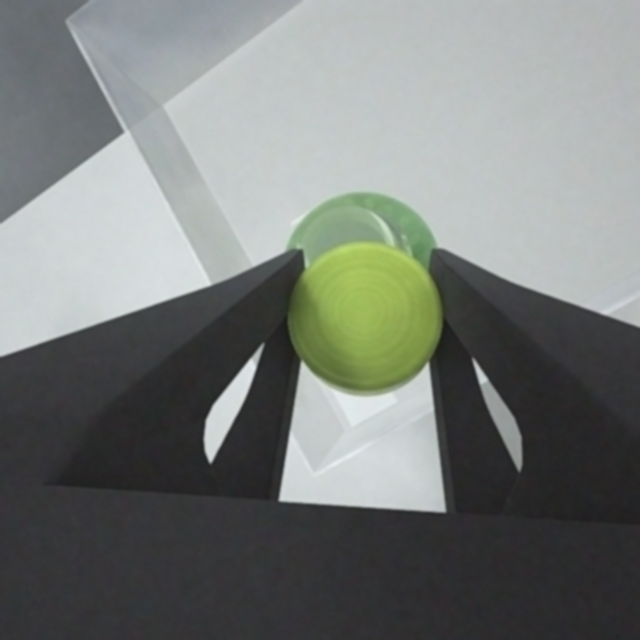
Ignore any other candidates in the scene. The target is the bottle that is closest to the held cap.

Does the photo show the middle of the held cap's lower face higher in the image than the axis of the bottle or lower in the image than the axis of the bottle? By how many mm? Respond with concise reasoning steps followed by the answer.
Bottom at (364, 325), bottle at (340, 248)
Gap along the axis ≈ 27.0 mm
Pushed straight on, it lands at (375, 327)
Its miss has a component of 80.7 px down in the image
Scale that way ≈ 3.57 px/mm
Offset = 80.7 / 3.57 = 22.6 mm
So: Lower, 22.6 mm

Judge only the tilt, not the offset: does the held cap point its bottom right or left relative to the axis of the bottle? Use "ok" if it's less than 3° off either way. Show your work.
Bottom at (364, 325)
10 mm back along its center line: (363, 313)
If it were straight, that would be at (359, 324)
The difference has a component of 4.5 px right
At about 5.2 px/mm, that's 4.5 / 5.2 = 0.9 mm
Its rear end leans asin(0.9 / 10) = 5° that way, so its bottom points left
So: Left

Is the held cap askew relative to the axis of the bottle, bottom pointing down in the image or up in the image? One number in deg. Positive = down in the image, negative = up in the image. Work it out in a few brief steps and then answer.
Bottom at (364, 325)
10 mm back along its center line: (363, 313)
If it were straight, that would be at (359, 324)
The difference has a component of 10.2 px up in the image
At about 5.2 px/mm, that's 10.2 / 5.2 = 2.0 mm
Its rear end leans asin(2.0 / 10) = 12° that way, so its bottom points down in the image
So: 12

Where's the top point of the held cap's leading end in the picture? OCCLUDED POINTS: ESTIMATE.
(364, 259)

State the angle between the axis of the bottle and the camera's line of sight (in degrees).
15°

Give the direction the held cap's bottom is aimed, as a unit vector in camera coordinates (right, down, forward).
[0.12, 0.23, 0.96]

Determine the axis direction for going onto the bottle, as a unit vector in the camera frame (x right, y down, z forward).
[0.21, 0.04, 0.98]

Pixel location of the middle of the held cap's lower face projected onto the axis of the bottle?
(320, 223)
